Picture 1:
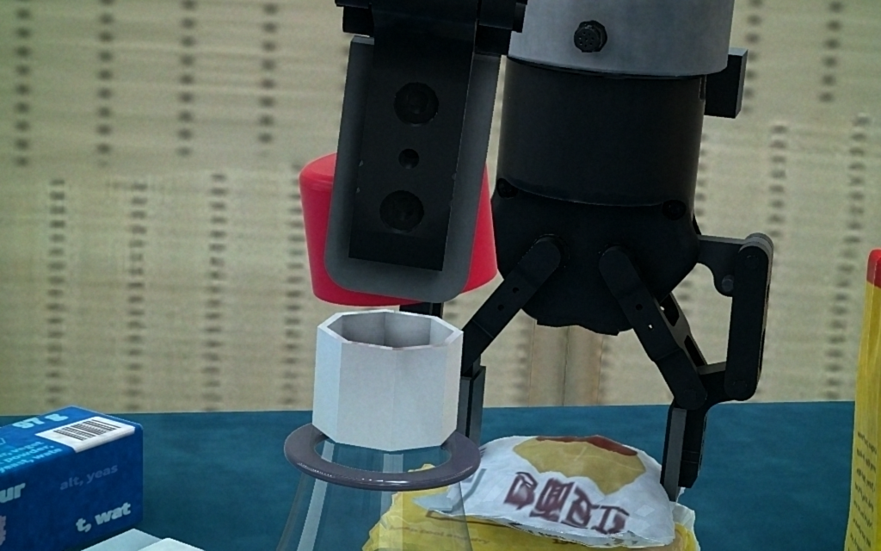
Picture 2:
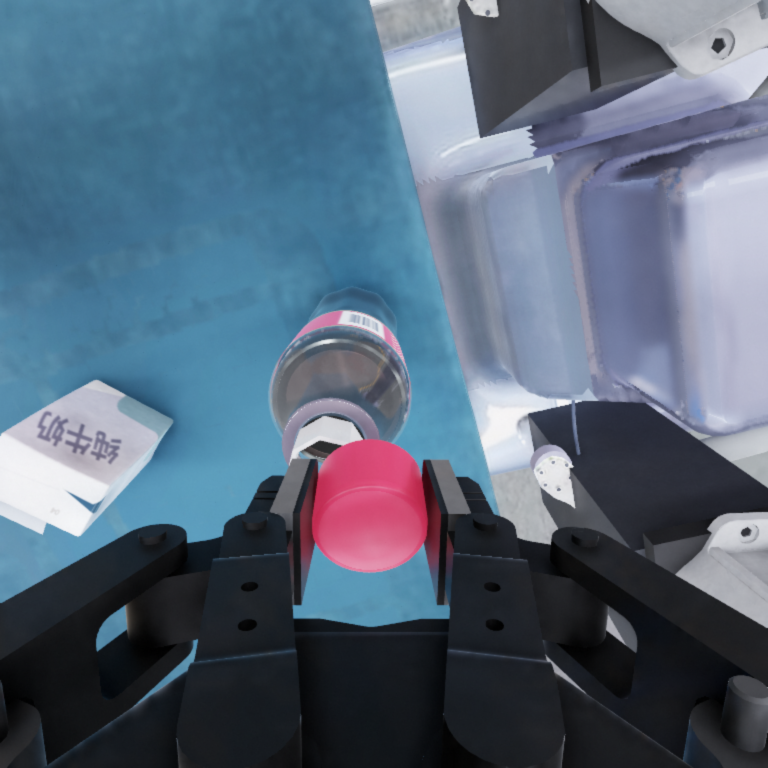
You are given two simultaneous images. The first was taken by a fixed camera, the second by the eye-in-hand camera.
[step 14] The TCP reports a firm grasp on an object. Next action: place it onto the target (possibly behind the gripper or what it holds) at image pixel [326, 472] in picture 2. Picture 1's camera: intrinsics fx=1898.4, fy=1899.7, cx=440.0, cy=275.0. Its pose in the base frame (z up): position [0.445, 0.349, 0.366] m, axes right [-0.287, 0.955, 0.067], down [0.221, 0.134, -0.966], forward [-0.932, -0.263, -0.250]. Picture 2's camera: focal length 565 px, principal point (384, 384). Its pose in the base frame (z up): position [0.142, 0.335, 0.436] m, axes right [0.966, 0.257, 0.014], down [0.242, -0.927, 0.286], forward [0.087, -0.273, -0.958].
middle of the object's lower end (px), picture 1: (405, 279)
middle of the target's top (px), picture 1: (390, 329)
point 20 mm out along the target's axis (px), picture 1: (397, 215)
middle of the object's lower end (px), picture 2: (369, 483)
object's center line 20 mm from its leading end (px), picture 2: (370, 531)
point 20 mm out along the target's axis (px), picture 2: (319, 504)
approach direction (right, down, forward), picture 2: [-0.01, -0.29, 0.96]
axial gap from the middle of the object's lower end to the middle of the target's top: 12.5 mm
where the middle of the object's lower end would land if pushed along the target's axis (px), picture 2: (370, 465)
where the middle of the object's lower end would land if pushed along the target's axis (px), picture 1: (400, 353)

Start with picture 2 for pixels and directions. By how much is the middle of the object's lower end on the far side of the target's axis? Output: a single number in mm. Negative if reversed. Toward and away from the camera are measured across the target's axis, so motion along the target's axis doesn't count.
-4.0

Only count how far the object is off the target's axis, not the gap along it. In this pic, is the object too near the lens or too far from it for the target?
Too near

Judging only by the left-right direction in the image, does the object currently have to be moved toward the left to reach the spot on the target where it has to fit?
Yes

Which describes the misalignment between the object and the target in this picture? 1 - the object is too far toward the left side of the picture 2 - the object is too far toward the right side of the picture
2

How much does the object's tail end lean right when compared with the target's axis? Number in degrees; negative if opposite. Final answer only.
+1.8

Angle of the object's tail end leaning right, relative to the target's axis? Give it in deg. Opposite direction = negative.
+1.8

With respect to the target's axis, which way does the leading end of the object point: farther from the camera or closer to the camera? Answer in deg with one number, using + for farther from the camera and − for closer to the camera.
-9.8
